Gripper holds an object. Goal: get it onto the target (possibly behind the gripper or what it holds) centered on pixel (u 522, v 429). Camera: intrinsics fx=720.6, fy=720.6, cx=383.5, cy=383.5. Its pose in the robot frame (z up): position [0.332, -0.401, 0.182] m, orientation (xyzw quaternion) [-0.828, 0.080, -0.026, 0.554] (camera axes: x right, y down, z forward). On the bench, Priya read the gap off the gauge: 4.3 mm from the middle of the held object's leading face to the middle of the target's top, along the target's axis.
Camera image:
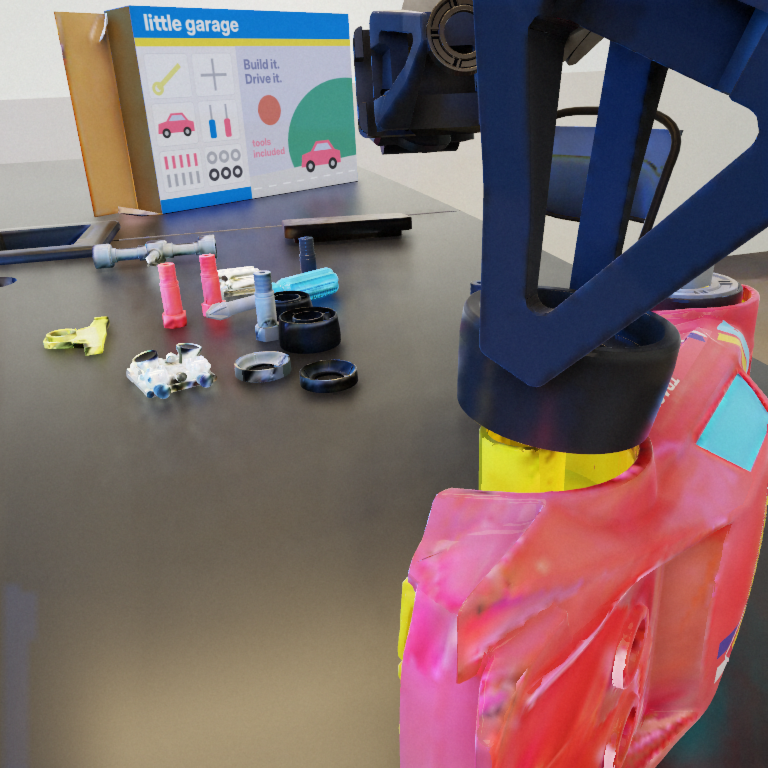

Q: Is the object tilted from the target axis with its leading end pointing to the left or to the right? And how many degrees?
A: 8 degrees left
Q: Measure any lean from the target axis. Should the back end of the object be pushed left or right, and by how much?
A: Left, 8°
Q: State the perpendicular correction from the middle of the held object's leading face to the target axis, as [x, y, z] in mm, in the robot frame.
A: [-7.0, -0.7, 0.0]
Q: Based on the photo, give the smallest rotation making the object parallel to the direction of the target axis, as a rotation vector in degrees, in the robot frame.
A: [-2, -8, 0]
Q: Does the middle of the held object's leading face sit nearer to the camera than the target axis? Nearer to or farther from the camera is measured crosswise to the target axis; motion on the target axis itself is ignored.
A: No
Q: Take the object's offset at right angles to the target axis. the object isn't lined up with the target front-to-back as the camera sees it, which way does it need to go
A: forward, toward the camera
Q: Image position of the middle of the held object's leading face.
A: (551, 408)
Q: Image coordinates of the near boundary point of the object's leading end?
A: (551, 451)
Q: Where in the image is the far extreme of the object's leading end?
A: (550, 374)
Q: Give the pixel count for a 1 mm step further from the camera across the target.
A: 1.9
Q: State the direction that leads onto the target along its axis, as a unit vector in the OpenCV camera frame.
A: [0.05, 0.92, 0.38]
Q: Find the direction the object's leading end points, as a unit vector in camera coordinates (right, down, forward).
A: [-0.09, 0.91, 0.40]
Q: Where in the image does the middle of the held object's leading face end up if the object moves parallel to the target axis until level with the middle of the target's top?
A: (550, 425)
